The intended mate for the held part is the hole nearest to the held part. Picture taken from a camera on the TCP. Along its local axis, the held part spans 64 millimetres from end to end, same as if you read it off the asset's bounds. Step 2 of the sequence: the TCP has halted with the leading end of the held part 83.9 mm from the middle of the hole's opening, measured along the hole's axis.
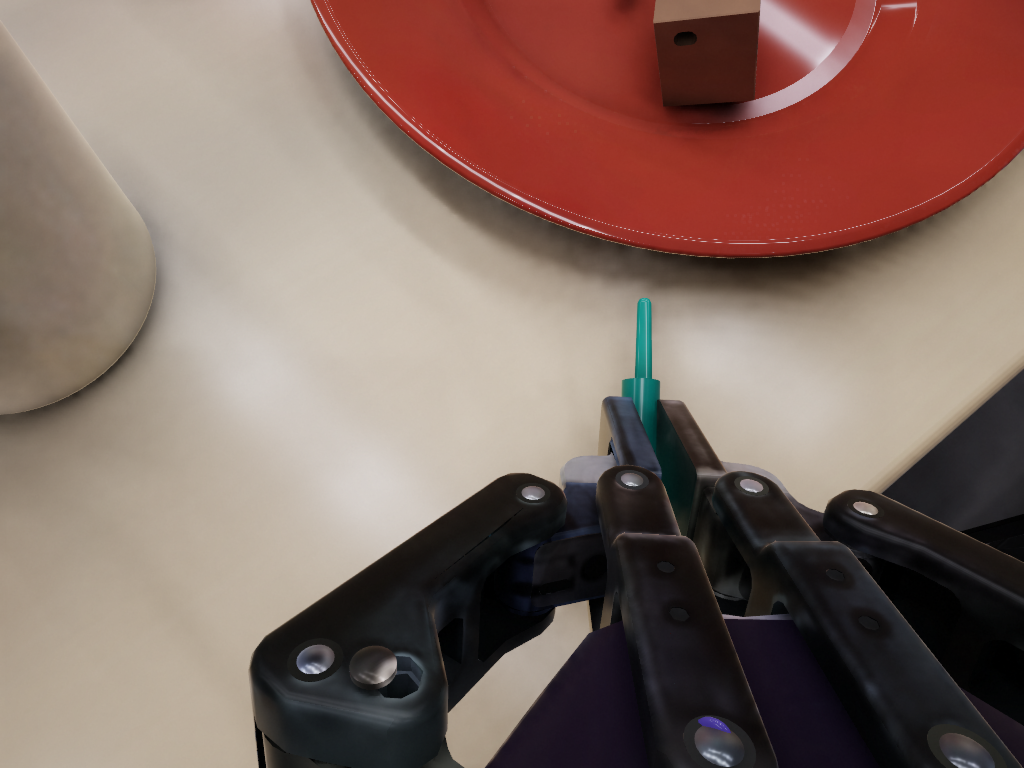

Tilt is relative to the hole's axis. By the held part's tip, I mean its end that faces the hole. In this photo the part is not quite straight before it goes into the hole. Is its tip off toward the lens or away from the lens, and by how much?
Toward the lens, 7°

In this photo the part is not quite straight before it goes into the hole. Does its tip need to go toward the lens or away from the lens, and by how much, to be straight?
Away from the lens, 7°

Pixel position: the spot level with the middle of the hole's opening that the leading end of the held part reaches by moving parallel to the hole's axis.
[672, 39]

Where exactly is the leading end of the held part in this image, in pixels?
[644, 298]

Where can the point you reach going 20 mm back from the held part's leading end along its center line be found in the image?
[643, 374]

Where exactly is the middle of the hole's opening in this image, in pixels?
[685, 38]

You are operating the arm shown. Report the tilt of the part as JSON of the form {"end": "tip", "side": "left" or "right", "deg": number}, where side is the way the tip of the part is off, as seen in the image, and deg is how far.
{"end": "tip", "side": "left", "deg": 5}

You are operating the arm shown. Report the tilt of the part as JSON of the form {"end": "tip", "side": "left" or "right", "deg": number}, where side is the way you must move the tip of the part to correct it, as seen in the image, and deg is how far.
{"end": "tip", "side": "right", "deg": 5}

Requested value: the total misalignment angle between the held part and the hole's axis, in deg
9°
